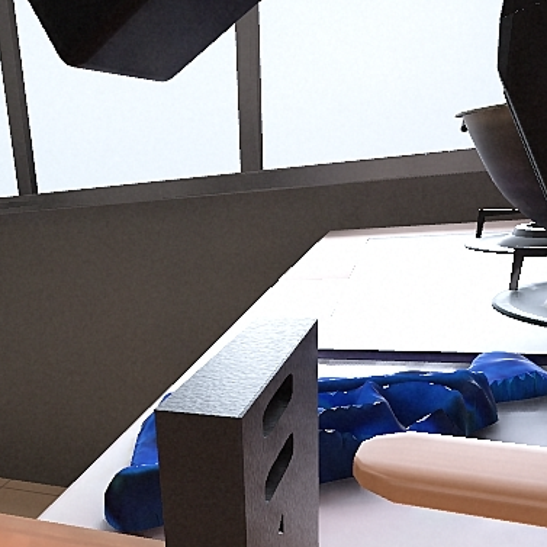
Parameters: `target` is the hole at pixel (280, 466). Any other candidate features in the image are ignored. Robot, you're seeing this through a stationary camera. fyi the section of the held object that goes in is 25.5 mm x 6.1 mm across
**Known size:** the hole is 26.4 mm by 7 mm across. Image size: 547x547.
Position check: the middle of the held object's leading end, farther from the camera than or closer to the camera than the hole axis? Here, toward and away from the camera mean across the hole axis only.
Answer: closer

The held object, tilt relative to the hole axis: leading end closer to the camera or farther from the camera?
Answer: farther

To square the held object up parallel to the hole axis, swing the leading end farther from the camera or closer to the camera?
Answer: closer

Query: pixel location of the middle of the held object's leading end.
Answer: (357, 458)

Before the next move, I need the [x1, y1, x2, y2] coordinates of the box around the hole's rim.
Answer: [264, 432, 293, 504]

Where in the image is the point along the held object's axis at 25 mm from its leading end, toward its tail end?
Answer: (509, 475)

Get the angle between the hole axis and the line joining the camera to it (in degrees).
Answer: 78°

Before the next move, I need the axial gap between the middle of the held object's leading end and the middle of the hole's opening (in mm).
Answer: 15.7 mm

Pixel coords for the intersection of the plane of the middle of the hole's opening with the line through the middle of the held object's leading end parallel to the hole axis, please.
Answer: (277, 449)
